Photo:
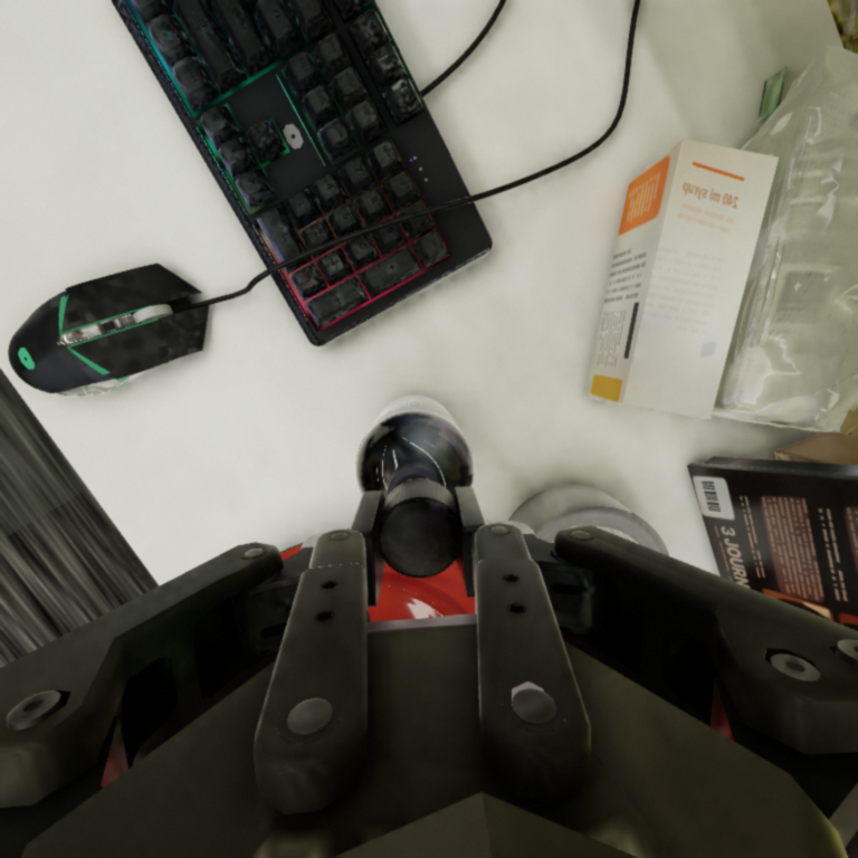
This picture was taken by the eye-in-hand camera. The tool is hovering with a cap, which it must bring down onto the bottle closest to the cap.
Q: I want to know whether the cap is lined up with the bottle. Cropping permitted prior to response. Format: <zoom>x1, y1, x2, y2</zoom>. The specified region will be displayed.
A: <zoom>350, 440, 490, 580</zoom>
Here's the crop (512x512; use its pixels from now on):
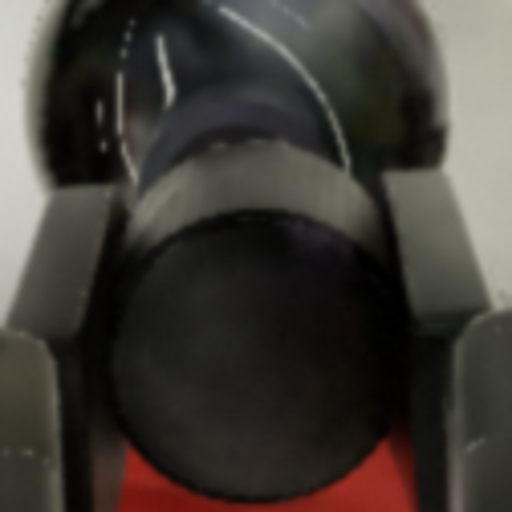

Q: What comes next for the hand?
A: Shift the cap 2.0 mm left. Then slide it straight on.
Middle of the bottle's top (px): (236, 196)
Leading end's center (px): (256, 275)
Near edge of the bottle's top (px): (235, 98)
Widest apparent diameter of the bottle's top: 198 px
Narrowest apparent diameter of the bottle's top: 190 px
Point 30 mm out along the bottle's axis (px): (235, 295)
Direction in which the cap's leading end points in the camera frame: [-0.03, -0.14, 0.99]
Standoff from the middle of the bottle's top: 24.5 mm
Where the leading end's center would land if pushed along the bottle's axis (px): (254, 197)
